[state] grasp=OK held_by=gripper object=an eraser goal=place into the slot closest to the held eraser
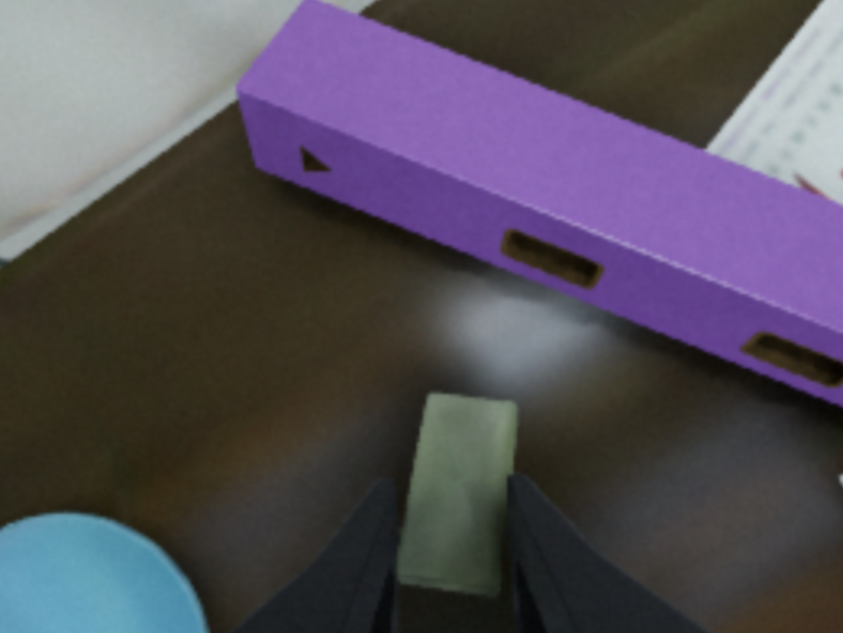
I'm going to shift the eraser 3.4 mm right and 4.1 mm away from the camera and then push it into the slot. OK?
Not yet. That move goes the wrong way. Swing the eraser's tail end 13° left and 7° away from the camera, pivoting on its leading end. Twist it 9° clockwise, as seen from its tail end. Shift the eraser 3.4 mm right and 4.1 mm towards the camera. Then push it straight in.
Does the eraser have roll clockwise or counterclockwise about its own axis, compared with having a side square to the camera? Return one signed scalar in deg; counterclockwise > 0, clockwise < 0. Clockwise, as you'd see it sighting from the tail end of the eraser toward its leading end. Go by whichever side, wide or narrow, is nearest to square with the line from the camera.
+3
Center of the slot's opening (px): (550, 259)
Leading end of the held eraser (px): (473, 403)
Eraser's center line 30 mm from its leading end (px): (451, 551)
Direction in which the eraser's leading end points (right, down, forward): [0.14, -0.85, 0.51]
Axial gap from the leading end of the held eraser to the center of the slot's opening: 36.6 mm
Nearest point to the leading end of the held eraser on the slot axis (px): (492, 402)
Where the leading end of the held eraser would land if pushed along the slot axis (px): (532, 264)
